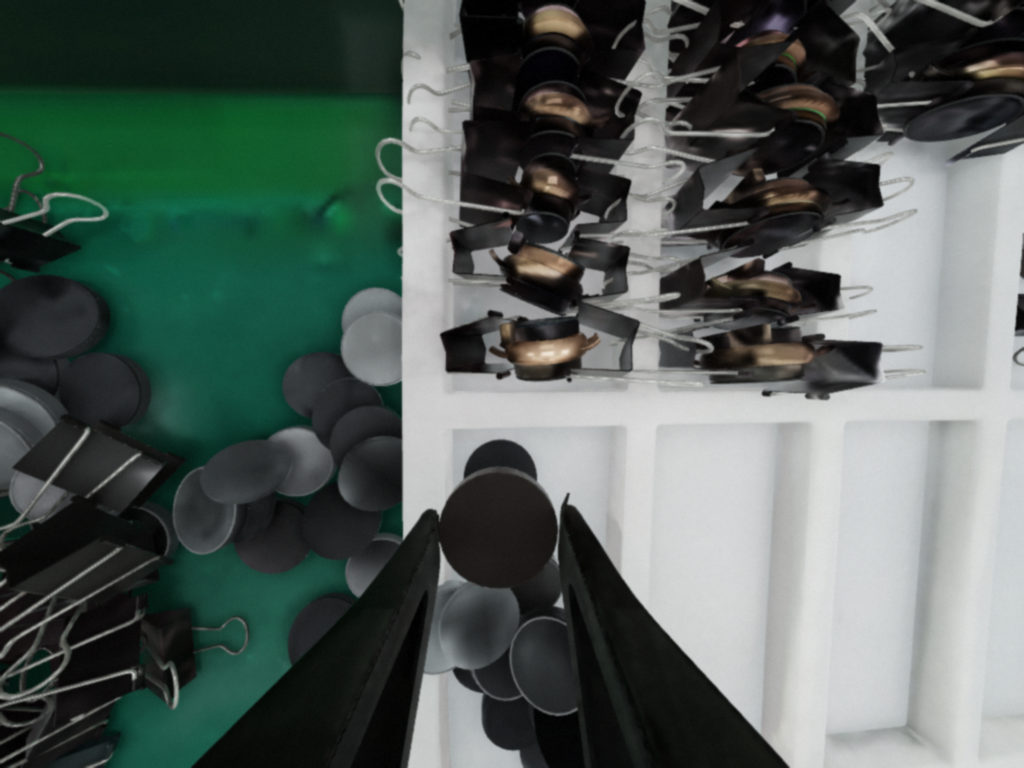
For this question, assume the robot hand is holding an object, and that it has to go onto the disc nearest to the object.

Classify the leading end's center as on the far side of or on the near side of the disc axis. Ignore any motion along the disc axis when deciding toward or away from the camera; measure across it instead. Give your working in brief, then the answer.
Leading end at (499, 520), disc at (501, 478)
Gap along the axis ≈ 76.7 mm
Pushed straight on, it lands at (491, 455)
Its miss has a component of 24.5 px to the near side
Scale that way ≈ 1.83 px/mm
Offset = 24.5 / 1.83 = 13.4 mm
Final answer: near side
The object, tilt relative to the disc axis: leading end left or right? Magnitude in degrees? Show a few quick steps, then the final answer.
Leading end at (499, 520)
10 mm back along its center line: (498, 537)
If it were straight, that would be at (501, 537)
The difference has a component of 3.1 px left
At about 3.63 px/mm, that's 3.1 / 3.63 = 0.9 mm
Its back end leans asin(0.9 / 10) = 5° that way, so its leading end points right
Final answer: right, 5 degrees
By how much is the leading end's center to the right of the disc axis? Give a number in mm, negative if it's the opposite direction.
-3.3
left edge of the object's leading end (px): (444, 529)
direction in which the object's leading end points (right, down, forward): [-0.01, -0.05, 1.00]
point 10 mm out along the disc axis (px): (502, 485)
